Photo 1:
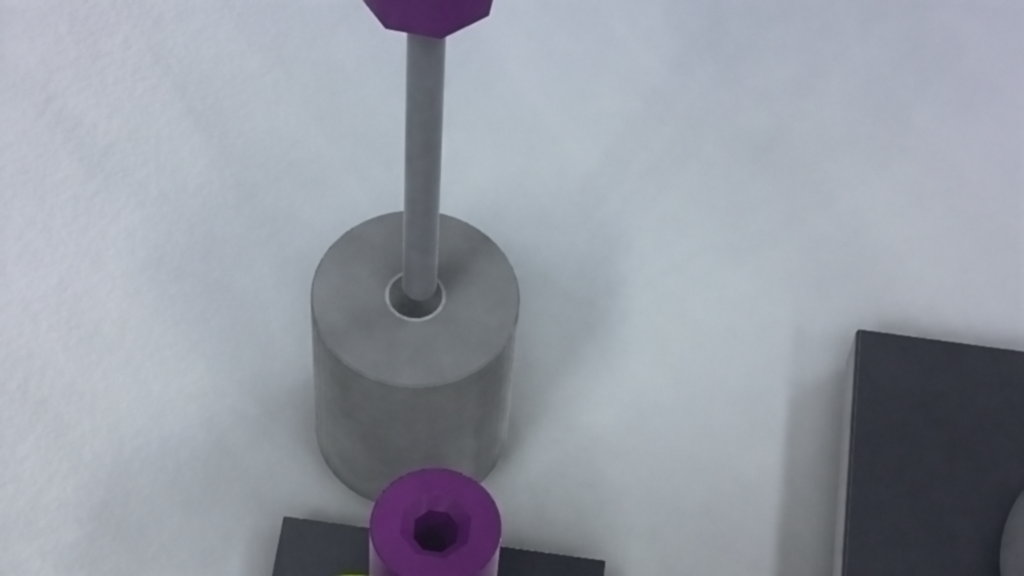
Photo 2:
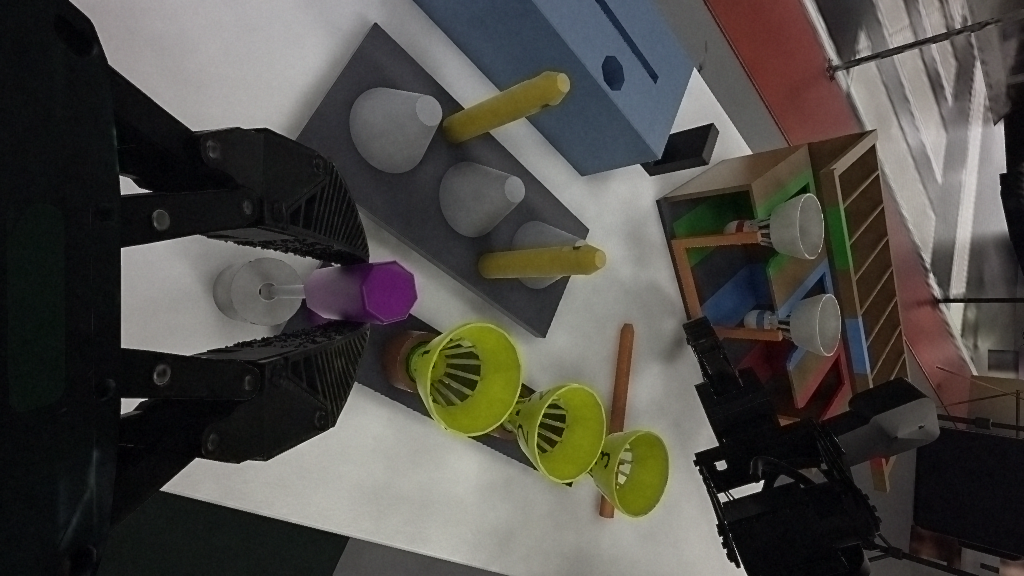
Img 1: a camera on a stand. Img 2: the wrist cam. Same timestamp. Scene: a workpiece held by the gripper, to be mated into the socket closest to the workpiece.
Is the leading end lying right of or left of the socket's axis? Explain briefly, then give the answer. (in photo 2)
Leading end at (273, 291), socket at (268, 291)
Gap along the axis ≈ 4.1 mm
Pushed straight in, it lands at (271, 291)
Its miss has a component of 3.1 px right
Scale that way ≈ 1.97 px/mm
Offset = 3.1 / 1.97 = 1.6 mm
Answer: right
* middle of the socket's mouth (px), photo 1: (415, 295)
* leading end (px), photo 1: (419, 289)
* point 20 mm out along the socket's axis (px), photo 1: (417, 232)
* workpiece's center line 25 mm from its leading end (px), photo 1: (421, 208)
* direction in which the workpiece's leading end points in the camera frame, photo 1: [-0.05, 0.54, 0.84]
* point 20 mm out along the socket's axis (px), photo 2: (279, 291)
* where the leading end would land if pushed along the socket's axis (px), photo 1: (418, 302)
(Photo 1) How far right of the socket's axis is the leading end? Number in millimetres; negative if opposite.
0.6
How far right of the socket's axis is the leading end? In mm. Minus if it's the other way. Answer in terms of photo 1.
0.6
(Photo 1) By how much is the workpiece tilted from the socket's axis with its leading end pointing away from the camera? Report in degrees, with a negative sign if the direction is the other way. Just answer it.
-1
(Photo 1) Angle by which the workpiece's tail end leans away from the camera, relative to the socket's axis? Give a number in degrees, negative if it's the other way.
1
